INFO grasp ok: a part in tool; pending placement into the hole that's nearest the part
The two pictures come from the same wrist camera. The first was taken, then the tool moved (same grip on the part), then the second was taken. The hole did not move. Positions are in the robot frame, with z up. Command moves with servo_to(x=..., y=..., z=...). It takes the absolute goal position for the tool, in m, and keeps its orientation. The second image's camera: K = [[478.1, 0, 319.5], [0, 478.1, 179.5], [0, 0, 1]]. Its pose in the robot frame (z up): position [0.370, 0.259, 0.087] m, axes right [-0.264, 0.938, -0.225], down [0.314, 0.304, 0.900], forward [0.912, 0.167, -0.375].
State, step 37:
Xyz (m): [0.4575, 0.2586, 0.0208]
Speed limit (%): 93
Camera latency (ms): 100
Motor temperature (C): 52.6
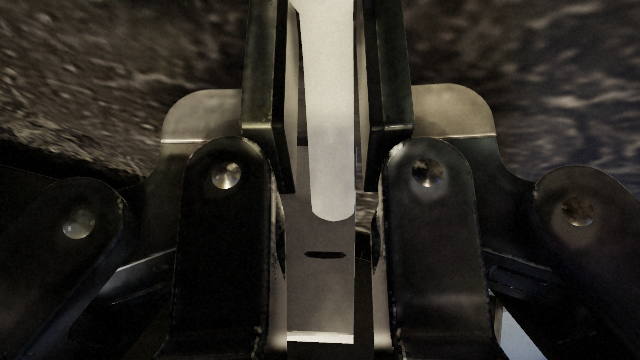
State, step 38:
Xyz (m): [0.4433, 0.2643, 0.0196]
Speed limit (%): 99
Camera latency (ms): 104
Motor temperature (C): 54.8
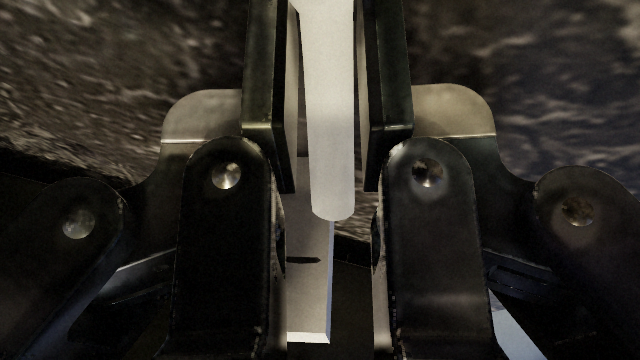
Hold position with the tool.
servo_to(x=0.4433, y=0.2643, z=0.0196)

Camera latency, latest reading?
104 ms
